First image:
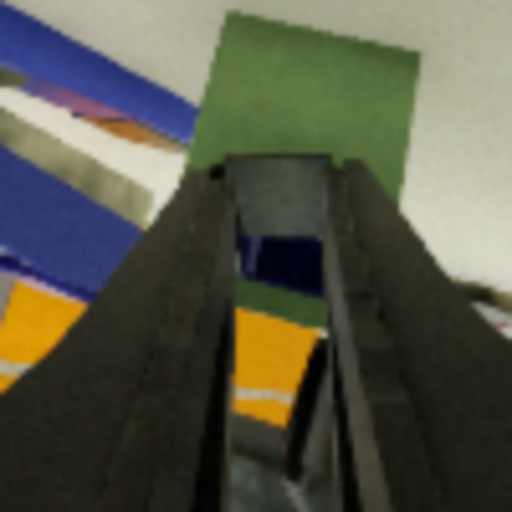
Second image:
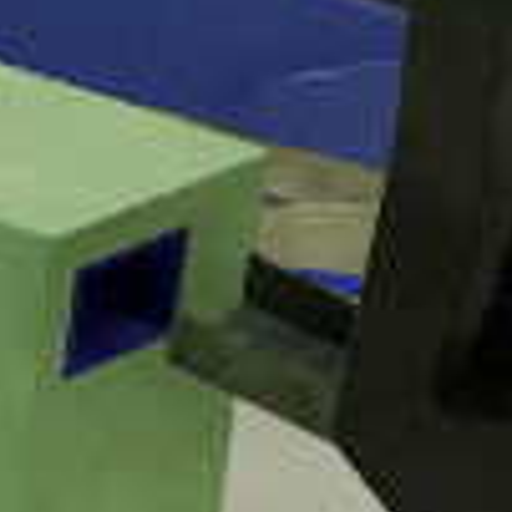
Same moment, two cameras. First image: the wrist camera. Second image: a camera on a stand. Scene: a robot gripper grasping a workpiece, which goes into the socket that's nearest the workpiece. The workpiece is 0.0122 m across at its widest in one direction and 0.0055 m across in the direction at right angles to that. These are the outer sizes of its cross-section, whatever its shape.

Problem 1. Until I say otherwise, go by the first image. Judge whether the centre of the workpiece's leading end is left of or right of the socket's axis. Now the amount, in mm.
left, 3 mm
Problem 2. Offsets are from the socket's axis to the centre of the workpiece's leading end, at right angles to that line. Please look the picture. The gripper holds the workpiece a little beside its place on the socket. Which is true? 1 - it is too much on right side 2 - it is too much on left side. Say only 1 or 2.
2
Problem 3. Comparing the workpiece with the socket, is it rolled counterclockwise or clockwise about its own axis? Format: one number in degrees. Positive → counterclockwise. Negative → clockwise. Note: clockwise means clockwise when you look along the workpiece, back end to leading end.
13
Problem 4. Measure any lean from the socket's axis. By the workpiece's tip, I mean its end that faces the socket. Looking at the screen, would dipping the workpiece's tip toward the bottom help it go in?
No
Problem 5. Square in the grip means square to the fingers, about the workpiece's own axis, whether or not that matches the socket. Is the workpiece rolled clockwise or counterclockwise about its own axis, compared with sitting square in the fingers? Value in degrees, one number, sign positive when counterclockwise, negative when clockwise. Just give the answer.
-1
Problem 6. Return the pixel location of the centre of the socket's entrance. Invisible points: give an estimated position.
(301, 254)
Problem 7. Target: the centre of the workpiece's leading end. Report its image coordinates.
(282, 253)
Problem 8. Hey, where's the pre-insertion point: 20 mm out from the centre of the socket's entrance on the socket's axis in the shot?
(302, 243)
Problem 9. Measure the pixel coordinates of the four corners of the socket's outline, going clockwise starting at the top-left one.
(259, 211), (356, 235), (345, 299), (245, 272)
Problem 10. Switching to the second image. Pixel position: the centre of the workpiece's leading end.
(209, 306)
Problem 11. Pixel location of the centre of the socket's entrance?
(126, 302)
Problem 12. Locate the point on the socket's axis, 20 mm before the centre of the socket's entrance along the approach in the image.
(323, 367)
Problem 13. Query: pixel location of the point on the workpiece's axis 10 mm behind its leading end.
(306, 354)
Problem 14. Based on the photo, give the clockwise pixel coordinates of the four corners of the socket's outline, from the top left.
(82, 274), (180, 234), (168, 329), (70, 370)
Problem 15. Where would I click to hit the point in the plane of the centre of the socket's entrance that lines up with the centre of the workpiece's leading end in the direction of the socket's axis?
(144, 285)
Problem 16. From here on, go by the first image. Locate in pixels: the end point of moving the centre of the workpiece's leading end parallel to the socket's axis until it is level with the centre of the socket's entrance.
(283, 256)
